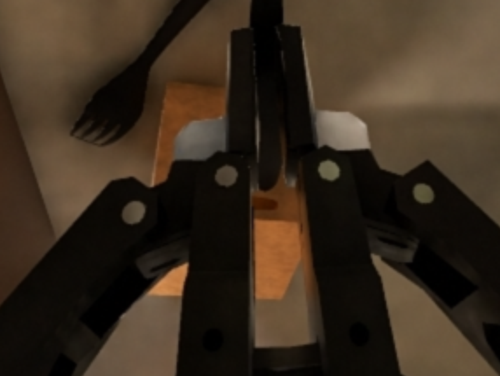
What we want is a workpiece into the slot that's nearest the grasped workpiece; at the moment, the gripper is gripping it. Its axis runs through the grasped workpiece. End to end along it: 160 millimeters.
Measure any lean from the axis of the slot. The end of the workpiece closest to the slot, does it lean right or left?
It leans right.
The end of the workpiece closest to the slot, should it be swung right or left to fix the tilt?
It should be swung left.
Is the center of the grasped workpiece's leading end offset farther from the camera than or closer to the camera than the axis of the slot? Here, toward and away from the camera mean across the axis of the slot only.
farther
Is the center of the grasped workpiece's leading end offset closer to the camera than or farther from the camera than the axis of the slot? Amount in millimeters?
farther, 4.1 mm
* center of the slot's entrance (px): x=257, y=203
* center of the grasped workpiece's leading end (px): x=265, y=188
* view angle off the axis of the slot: 36°
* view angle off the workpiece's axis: 36°
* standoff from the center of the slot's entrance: 3.6 mm
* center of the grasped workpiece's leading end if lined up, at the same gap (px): x=259, y=196
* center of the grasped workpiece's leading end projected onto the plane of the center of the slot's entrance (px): x=262, y=194
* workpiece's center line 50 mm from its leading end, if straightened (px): x=300, y=87
